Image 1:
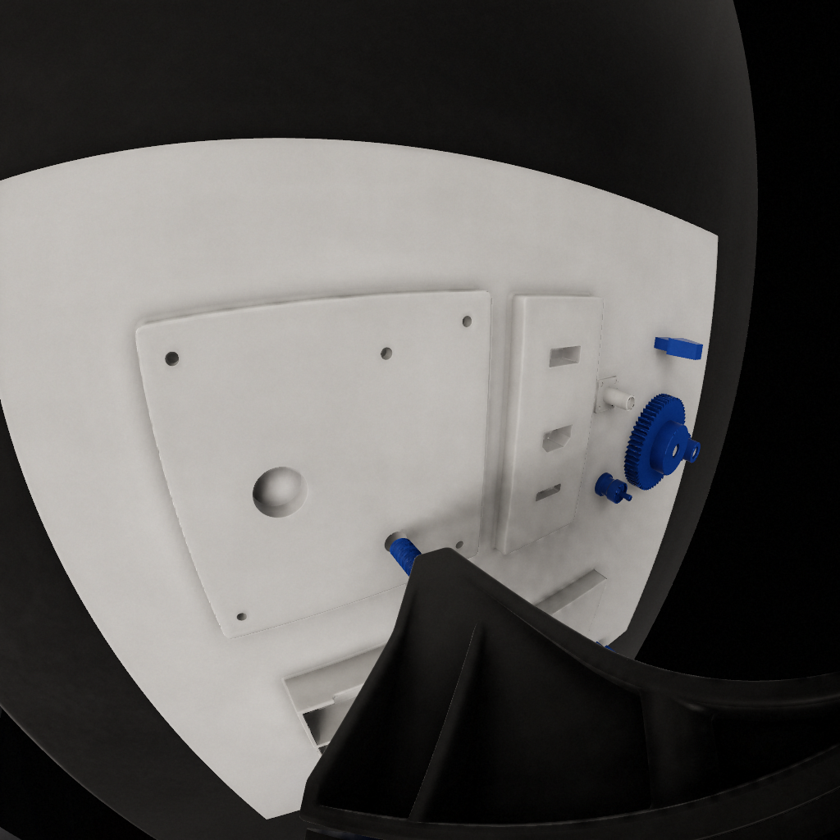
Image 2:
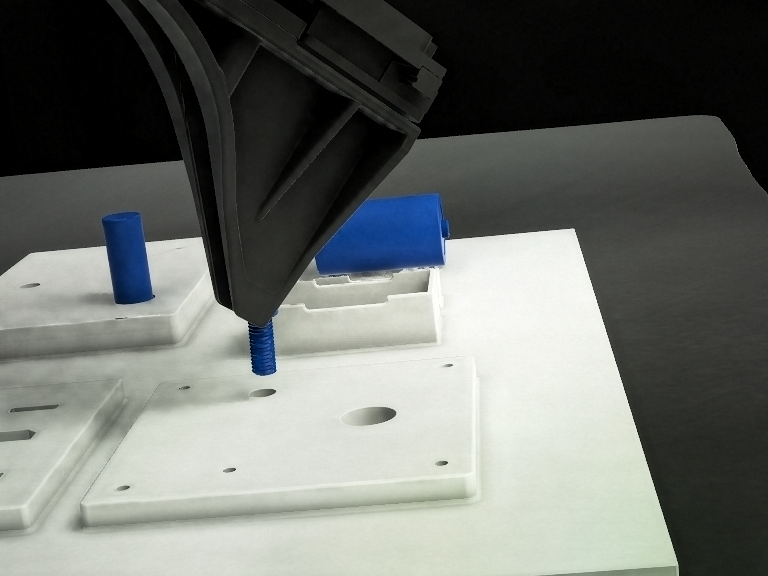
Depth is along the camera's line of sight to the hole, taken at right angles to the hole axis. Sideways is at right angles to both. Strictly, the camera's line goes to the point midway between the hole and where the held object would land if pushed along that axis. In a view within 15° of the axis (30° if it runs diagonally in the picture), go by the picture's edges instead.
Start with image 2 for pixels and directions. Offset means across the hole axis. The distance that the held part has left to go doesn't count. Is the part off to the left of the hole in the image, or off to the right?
It's off to the right.

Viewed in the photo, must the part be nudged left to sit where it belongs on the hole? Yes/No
Yes

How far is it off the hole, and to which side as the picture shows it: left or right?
1.5 mm to the right

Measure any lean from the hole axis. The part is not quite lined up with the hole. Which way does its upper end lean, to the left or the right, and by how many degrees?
To the right, 2°

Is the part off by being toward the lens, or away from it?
Toward the lens, 5.1 mm.

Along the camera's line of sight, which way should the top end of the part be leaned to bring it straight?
Away from the camera
